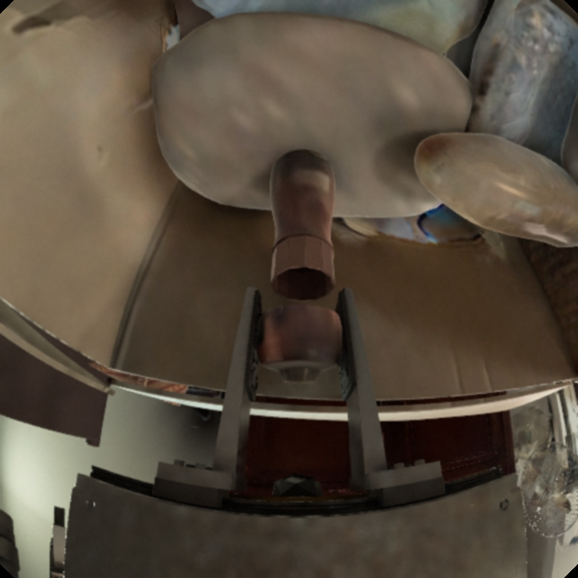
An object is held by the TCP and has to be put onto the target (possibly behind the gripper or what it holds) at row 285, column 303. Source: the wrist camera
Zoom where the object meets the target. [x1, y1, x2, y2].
[210, 190, 430, 410]
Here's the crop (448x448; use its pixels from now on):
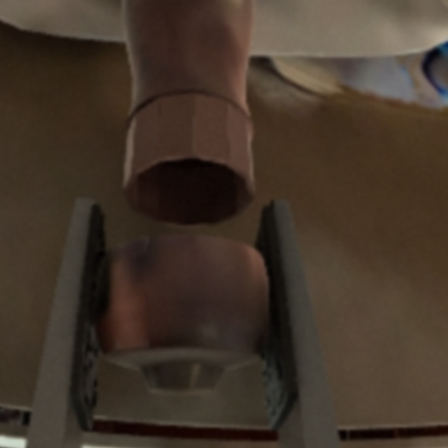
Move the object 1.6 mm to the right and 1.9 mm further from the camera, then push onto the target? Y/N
No. Tilt the object's tail end 8 degrees nearer to the camera, pivoting on its leading end. Then make that move, and push it straight on.
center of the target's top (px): [189, 194]
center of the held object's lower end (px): [182, 264]
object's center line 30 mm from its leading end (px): [181, 389]
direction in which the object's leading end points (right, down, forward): [0.02, -0.90, 0.43]
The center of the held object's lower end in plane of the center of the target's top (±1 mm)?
no
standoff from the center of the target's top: 21.4 mm
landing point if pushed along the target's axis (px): [183, 190]
